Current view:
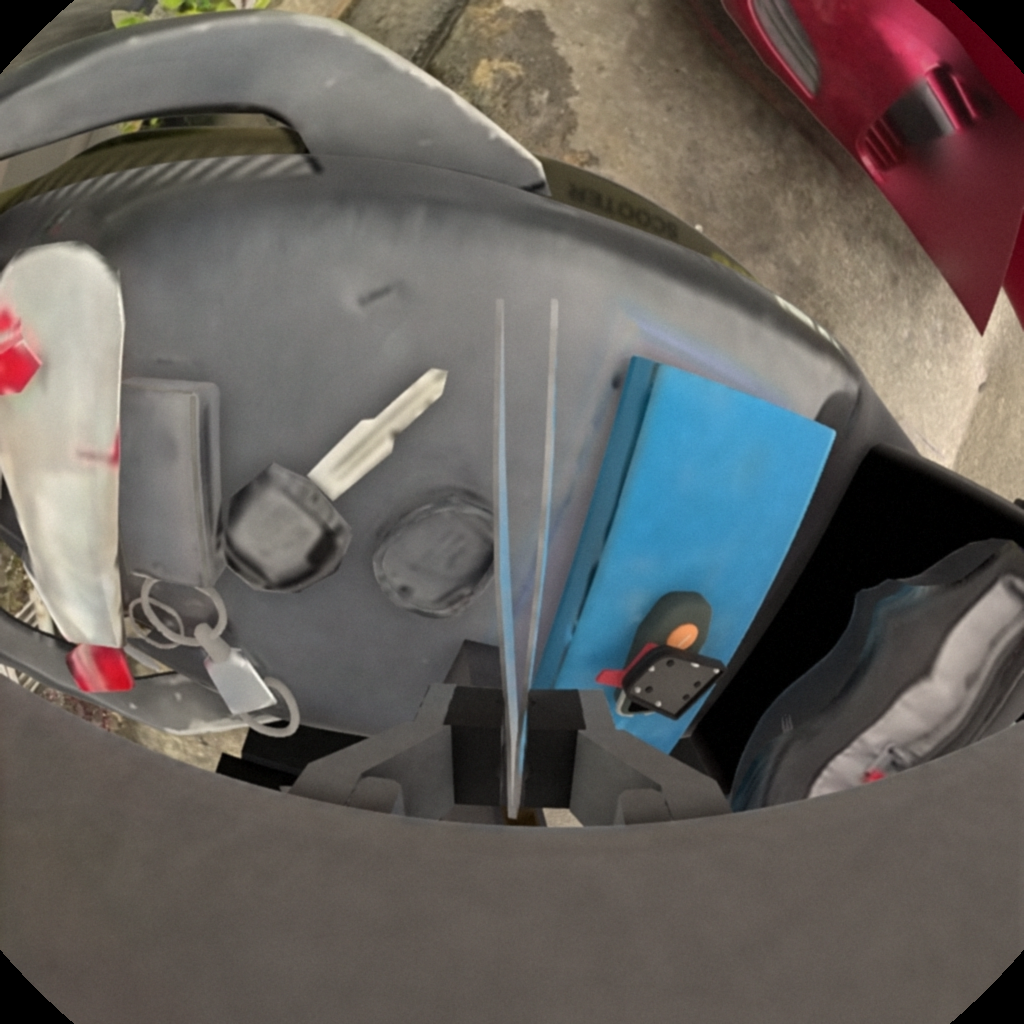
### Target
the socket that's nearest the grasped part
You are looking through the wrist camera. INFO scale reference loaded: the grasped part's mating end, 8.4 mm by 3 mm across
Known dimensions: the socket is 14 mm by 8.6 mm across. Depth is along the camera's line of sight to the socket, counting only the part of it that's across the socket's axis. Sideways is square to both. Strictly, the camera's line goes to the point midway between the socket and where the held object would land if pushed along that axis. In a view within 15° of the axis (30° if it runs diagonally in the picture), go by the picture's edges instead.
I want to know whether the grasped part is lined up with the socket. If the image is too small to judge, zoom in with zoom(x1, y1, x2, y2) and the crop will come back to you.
zoom(390, 710, 620, 940)
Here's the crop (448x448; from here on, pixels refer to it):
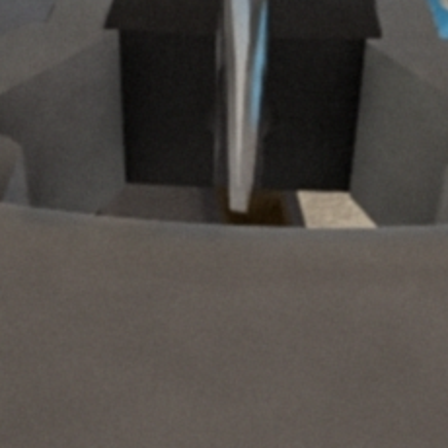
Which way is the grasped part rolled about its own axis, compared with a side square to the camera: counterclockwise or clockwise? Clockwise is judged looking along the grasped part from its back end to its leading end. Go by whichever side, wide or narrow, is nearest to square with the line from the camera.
clockwise
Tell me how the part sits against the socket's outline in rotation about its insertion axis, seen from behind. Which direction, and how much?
Clockwise, 21 degrees
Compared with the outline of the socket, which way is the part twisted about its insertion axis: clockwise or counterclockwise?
It's twisted clockwise.
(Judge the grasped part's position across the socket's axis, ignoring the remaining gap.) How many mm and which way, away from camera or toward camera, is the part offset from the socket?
4.3 mm toward the camera.
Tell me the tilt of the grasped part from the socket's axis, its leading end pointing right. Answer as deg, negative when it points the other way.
20
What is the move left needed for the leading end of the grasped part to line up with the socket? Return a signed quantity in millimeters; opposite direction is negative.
-5.9
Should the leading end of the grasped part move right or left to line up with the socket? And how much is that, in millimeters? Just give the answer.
right, 5.9 mm
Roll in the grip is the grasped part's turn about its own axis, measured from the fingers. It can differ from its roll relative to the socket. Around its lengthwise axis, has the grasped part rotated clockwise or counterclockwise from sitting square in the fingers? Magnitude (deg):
clockwise, 7°
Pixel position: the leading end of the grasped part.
(242, 196)
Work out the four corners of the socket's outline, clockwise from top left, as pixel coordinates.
(223, 196), (279, 198), (300, 283), (241, 284)
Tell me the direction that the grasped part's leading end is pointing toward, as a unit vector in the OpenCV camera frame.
[-0.01, 0.95, 0.31]
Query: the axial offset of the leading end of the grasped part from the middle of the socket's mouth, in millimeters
10.1 mm
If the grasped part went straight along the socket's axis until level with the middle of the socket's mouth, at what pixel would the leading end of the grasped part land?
(211, 230)
